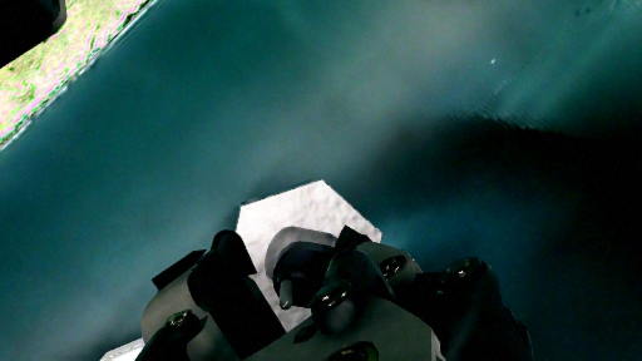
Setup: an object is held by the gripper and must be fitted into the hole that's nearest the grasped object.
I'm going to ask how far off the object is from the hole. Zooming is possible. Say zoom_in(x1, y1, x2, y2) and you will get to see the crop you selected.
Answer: zoom_in(220, 180, 380, 340)
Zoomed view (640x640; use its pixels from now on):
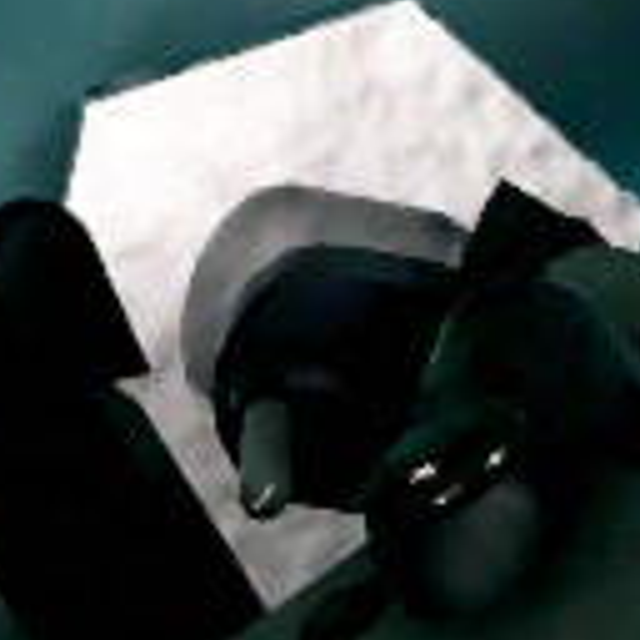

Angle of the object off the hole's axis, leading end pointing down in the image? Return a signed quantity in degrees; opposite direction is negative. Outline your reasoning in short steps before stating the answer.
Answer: Leading end at [369, 365]
10 mm back along its center line: [372, 417]
If it were straight, that would be at [385, 386]
The difference has a component of 31.5 px down in the image
At about 11.34 px/mm, that's 31.5 / 11.34 = 2.8 mm
Its tail end leans asin(2.8 / 10) = 16° that way, so its leading end points up in the image
=> -16

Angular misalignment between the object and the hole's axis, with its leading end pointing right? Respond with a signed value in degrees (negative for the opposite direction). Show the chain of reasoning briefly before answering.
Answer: Leading end at [369, 365]
10 mm back along its center line: [372, 417]
If it were straight, that would be at [385, 386]
The difference has a component of 11.5 px left
At about 11.13 px/mm, that's 11.5 / 11.13 = 1.0 mm
Its tail end leans asin(1.0 / 10) = 6° that way, so its leading end points right
=> 6

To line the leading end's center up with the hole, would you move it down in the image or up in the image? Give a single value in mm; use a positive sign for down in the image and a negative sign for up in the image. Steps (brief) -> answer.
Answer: Leading end at [369, 365], hole at [340, 327]
Gap along the axis ≈ 20.0 mm
Pushed straight in, it lands at [342, 328]
Its miss has a component of 0.9 px down in the image
Scale that way ≈ 9.6 px/mm
Offset = 0.9 / 9.6 = 0.1 mm
=> -0.1
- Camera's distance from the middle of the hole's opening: 19.6 cm
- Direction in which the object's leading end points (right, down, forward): [-0.05, -0.27, 0.96]
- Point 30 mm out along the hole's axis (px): [383, 385]
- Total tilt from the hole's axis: 17°
